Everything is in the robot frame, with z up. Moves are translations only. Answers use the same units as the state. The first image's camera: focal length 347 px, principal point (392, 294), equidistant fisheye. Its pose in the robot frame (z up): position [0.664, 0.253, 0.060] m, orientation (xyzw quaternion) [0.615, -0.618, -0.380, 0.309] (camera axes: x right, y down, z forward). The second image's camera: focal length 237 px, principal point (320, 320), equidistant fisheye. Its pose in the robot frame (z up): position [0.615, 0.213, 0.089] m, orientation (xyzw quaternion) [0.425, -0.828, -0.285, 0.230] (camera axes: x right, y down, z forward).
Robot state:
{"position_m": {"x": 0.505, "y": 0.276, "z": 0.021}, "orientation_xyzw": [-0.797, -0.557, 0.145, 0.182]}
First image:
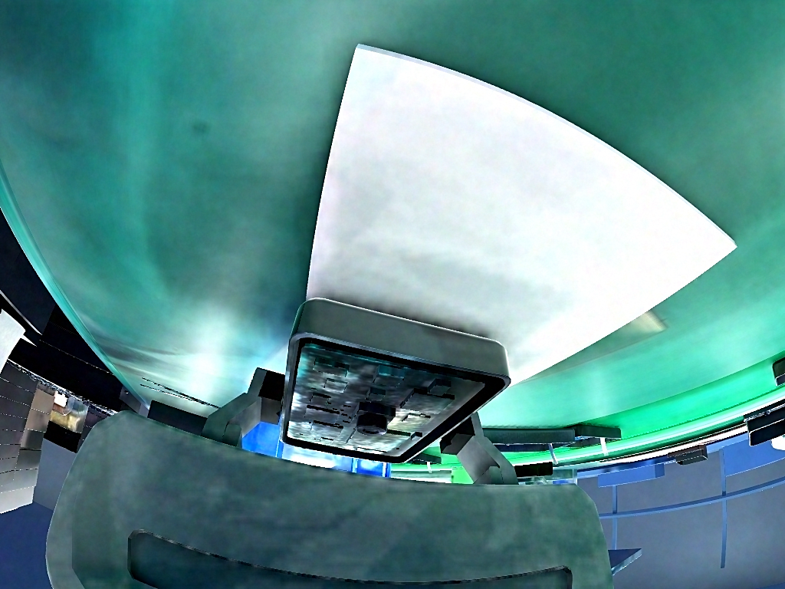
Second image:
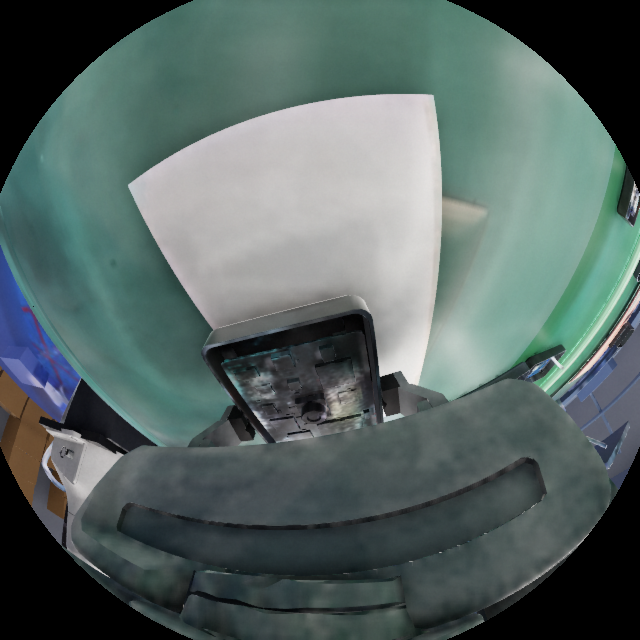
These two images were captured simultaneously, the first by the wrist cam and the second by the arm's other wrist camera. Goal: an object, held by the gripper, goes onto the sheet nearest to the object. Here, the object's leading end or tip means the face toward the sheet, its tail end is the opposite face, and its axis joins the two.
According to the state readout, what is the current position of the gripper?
{"x": 0.505, "y": 0.276, "z": 0.021}
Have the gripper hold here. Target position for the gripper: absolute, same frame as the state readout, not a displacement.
{"x": 0.505, "y": 0.276, "z": 0.021}
